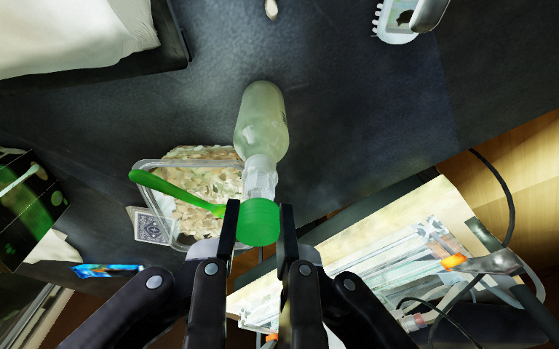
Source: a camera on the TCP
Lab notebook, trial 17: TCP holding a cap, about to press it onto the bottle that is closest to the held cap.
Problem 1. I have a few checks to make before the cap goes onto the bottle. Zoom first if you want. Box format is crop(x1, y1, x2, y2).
crop(220, 170, 320, 270)
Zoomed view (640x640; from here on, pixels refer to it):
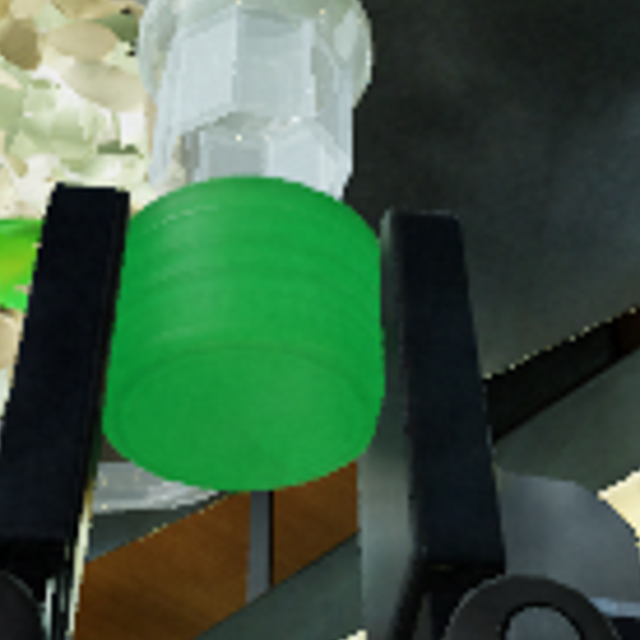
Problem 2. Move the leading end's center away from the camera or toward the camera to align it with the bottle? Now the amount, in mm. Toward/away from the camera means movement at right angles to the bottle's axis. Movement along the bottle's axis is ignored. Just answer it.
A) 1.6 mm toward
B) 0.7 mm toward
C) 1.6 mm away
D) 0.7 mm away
A
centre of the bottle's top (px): (250, 175)
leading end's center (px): (247, 254)
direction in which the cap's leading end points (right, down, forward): [-0.05, -0.67, 0.74]
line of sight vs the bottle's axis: 46°
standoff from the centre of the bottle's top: 8.7 mm
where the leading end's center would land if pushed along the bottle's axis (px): (250, 186)
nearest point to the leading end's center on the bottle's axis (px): (247, 242)
